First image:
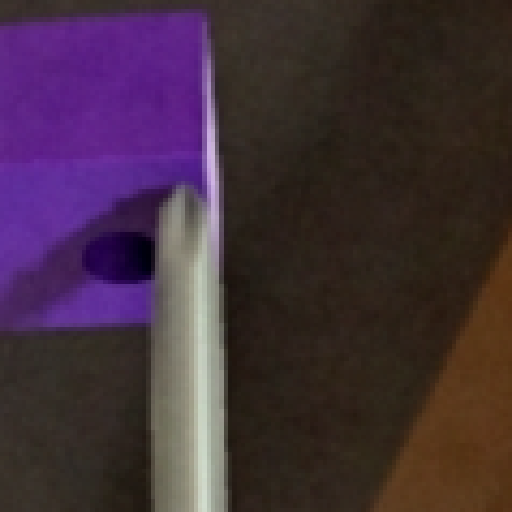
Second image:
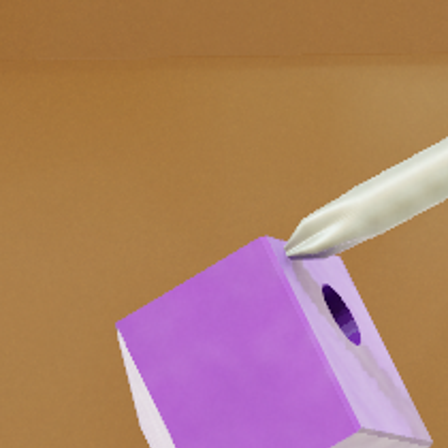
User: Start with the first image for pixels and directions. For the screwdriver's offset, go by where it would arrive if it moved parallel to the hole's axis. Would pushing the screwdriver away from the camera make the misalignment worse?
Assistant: No
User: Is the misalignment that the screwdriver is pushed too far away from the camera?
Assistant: No
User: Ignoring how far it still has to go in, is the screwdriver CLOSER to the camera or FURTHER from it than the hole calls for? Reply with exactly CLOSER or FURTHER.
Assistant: CLOSER
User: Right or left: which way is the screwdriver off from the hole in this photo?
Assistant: It's off to the right.
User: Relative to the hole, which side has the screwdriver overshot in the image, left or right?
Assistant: Right
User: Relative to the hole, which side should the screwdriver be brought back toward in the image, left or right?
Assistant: Left
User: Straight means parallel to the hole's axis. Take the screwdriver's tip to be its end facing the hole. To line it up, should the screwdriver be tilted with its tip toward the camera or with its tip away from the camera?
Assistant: Tilt it 9.4° with its tip away from the camera.
